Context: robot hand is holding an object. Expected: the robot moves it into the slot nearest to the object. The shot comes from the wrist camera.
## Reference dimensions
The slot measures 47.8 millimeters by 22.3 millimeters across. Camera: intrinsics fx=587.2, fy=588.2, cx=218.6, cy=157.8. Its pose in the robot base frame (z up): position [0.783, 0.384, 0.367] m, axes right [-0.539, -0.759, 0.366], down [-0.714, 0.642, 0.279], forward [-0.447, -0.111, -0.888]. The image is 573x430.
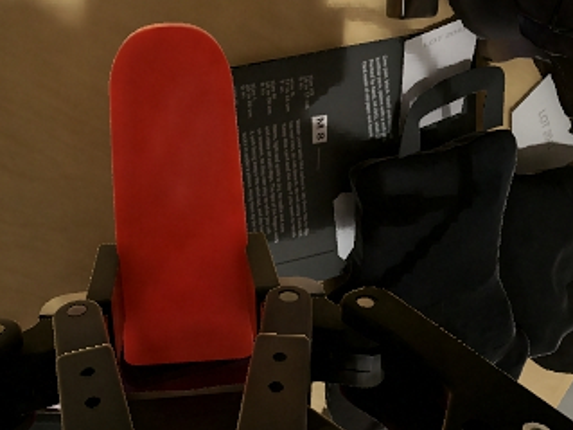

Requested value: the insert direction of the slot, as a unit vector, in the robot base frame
[-0.83, 0.55, 0.00]

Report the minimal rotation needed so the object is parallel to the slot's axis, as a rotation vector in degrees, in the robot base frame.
[0, 0, 0]

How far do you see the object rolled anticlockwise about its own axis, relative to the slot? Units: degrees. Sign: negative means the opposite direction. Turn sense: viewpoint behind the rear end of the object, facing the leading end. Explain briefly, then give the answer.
Across its leading end, its midline runs from (125, 350) to (252, 342)
Matched to the slot, that would run from (126, 363) to (247, 330)
So it's rolled about 18° clockwise
Answer: -18

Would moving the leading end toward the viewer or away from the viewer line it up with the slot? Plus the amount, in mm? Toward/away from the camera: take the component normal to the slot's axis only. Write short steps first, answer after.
Leading end at (189, 346), slot at (190, 352)
Gap along the axis ≈ 4.8 mm
Pushed straight in, it lands at (190, 358)
Its miss has a component of 5.7 px toward the viewer
Scale that way ≈ 1.84 px/mm
Offset = 5.7 / 1.84 = 3.1 mm
Answer: away, 3.1 mm

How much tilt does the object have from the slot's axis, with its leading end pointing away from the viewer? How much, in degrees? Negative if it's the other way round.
0

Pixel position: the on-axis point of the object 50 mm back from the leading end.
(180, 209)

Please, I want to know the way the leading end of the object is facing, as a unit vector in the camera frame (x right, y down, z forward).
[0.04, 0.95, 0.32]
